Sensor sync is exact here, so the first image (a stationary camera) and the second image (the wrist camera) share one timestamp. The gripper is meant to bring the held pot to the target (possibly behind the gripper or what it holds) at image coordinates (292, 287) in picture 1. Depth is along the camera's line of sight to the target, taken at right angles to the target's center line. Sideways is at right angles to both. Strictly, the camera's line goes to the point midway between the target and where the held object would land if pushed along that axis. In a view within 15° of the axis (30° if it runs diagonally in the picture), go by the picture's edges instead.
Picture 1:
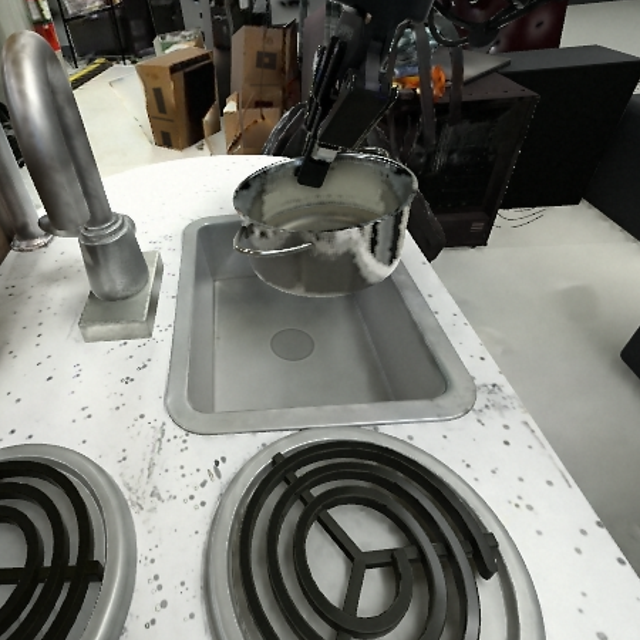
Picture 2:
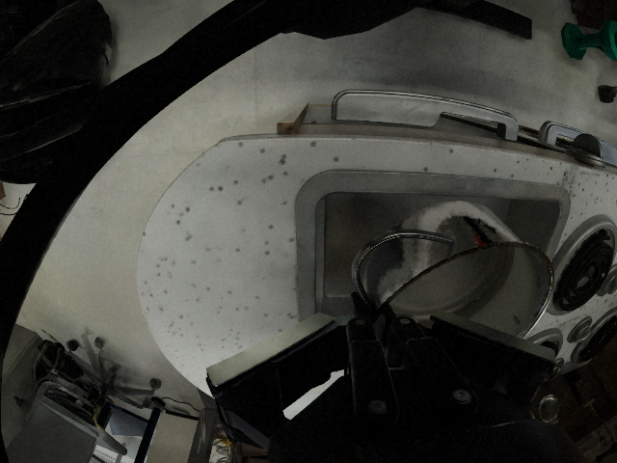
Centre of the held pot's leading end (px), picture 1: (322, 257)
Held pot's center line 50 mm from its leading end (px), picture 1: (320, 200)
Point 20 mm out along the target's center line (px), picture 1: (292, 267)
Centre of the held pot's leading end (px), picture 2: (438, 265)
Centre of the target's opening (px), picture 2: (446, 282)
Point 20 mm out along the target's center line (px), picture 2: (454, 297)
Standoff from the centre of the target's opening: 12.9 mm
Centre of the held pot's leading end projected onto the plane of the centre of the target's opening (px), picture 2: (432, 256)
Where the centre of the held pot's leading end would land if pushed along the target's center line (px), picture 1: (321, 270)
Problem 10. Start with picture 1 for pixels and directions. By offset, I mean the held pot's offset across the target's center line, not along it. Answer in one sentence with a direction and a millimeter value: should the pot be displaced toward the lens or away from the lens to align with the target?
It should be displaced 24.6 mm toward the lens.
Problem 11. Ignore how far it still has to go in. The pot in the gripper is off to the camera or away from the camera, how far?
Away from the camera, 24.6 mm.
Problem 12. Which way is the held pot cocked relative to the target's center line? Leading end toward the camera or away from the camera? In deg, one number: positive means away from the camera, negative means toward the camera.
-1
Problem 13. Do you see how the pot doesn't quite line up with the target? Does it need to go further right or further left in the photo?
It needs to go further left.
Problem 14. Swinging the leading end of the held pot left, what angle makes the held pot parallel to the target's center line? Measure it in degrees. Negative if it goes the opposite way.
5
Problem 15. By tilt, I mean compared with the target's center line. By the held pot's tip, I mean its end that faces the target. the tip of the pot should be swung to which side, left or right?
left
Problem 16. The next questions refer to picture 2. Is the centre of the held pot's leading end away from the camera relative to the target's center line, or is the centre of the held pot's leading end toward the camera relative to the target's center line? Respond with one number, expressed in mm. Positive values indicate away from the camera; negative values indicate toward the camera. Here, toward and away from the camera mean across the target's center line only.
-33.4
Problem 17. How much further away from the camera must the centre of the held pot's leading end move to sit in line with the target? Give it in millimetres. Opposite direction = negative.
33.4
